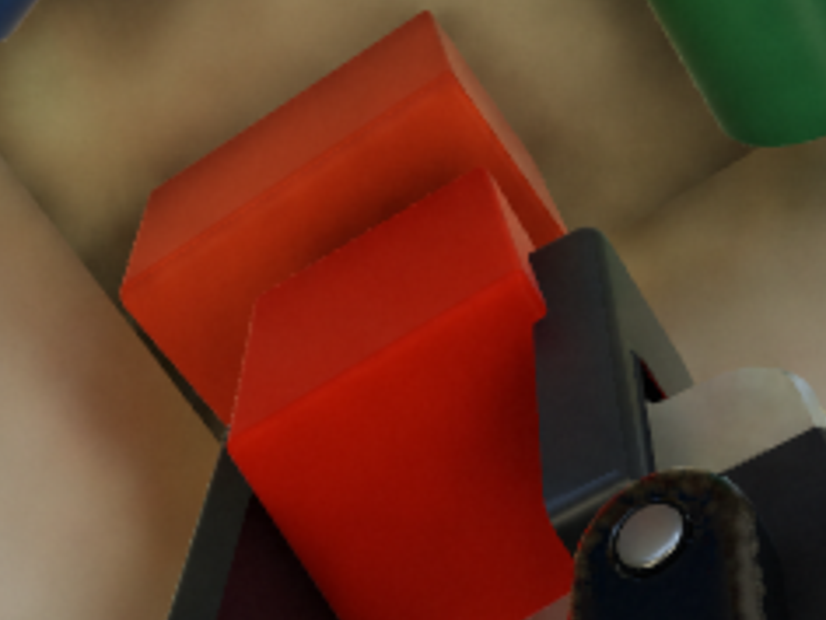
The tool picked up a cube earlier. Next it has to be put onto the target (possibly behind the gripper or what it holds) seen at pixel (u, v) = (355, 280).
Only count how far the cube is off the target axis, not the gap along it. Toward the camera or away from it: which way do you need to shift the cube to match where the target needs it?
Toward
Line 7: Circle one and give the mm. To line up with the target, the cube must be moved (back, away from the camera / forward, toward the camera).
Forward, toward the camera, 3.3 mm
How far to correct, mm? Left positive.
8.0 mm
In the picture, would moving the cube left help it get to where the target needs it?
Yes
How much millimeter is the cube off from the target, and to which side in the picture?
8.0 mm to the right
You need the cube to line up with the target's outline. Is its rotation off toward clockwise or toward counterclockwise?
It's off toward clockwise.
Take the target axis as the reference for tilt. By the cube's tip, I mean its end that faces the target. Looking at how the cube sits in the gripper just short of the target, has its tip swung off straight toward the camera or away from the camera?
Its tip has swung 6° away from the camera.
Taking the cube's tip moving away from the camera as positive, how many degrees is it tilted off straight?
6°
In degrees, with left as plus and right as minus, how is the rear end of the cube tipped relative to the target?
+2°
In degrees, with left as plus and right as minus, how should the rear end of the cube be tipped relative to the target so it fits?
-2°
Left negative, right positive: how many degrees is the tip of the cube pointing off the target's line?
2°
